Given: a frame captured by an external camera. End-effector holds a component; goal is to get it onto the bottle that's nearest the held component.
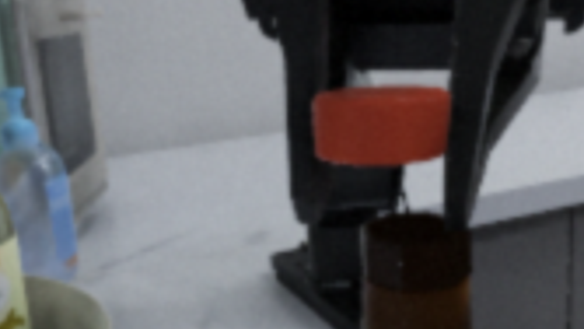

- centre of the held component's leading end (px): (381, 153)
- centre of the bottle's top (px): (413, 227)
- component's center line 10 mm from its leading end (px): (380, 109)
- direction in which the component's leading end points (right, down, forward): [0.06, 0.98, 0.19]
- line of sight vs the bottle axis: 72 deg
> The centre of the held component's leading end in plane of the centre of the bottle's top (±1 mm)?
no
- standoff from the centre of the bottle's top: 17.2 mm
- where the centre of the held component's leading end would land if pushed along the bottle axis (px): (384, 226)
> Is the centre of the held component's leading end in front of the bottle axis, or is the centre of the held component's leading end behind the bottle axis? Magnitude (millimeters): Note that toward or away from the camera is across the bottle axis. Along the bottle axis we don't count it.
Can't tell exactly from this view: probably between 7.0 mm in front and 4.0 mm behind. I'd look again from closer, or from another side.
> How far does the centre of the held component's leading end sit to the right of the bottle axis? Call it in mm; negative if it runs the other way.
-6.6
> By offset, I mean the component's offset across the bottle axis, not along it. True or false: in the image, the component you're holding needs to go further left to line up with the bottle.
False
